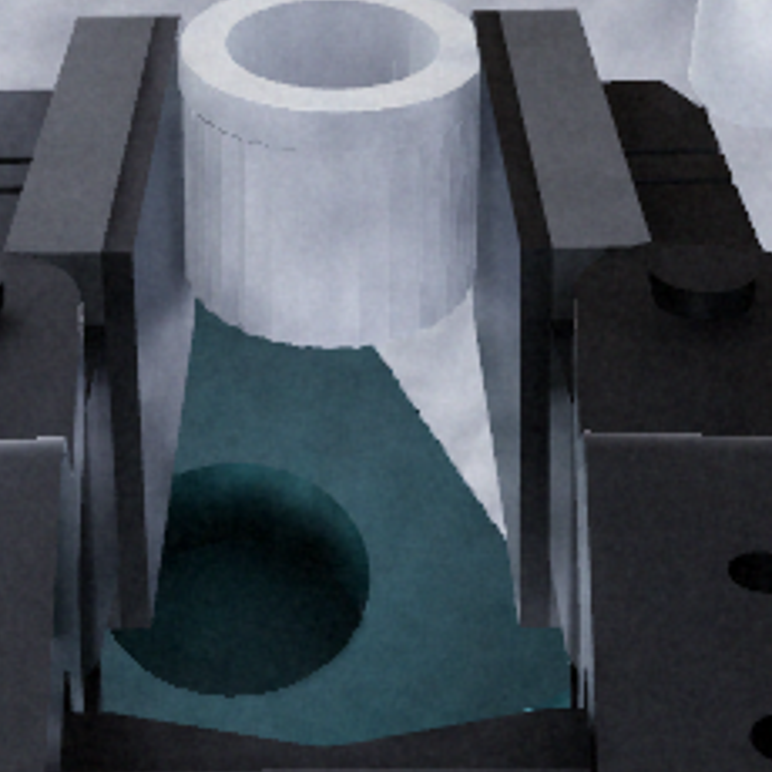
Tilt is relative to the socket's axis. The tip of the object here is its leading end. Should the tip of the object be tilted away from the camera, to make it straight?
Yes

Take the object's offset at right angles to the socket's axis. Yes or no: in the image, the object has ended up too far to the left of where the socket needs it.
No

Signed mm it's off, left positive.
-7.0 mm

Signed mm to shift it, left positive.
7.0 mm
